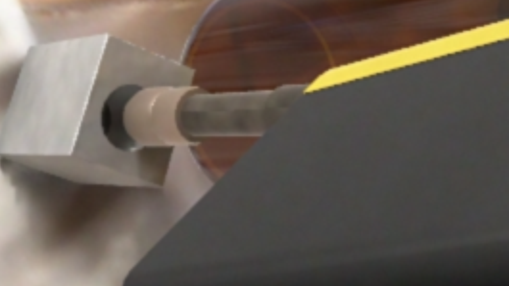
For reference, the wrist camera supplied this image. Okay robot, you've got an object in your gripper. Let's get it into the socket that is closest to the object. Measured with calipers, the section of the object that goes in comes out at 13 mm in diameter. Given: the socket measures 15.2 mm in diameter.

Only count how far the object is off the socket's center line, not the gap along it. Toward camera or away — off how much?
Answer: 2 mm away from the camera.
